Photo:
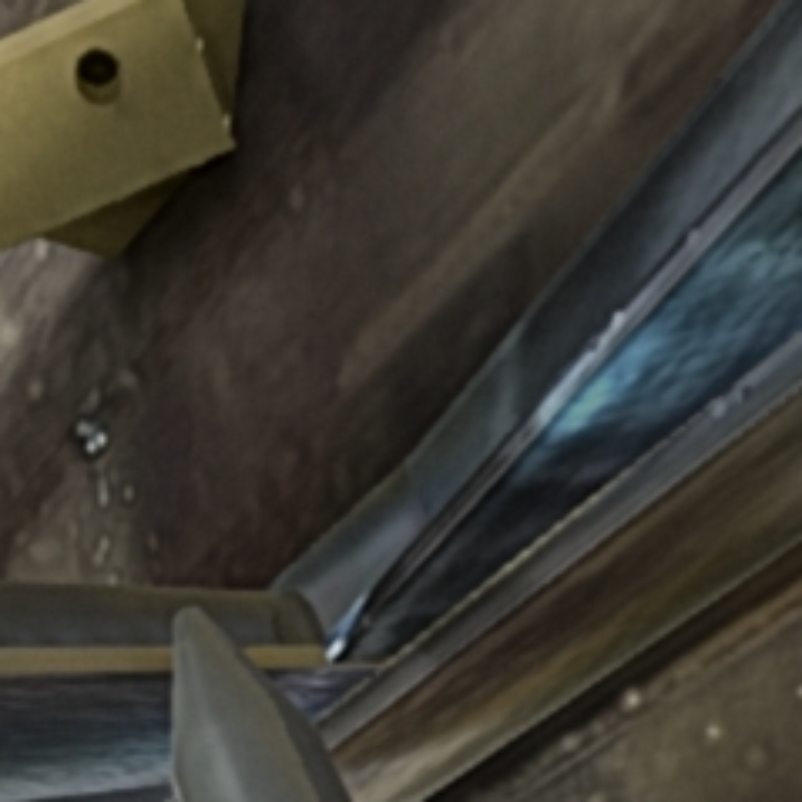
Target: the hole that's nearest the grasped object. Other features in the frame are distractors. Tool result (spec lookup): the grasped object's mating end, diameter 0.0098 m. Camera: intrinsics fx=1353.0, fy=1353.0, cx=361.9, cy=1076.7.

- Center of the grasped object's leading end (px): [188, 618]
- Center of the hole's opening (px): [99, 77]
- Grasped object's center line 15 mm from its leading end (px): [213, 679]
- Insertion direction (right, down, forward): [-0.17, -0.77, 0.61]
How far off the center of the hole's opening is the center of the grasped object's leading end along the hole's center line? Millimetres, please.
Can't tell exactly when looking along the axis: about 189 to 230 mm. A look from the side would settle it.
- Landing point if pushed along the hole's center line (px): [100, 79]
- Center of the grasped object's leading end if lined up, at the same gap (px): [185, 616]
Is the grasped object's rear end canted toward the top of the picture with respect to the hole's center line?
Yes
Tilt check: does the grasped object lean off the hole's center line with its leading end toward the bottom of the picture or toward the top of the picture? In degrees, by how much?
3.1° down
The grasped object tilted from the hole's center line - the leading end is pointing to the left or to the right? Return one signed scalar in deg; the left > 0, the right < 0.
+6.8
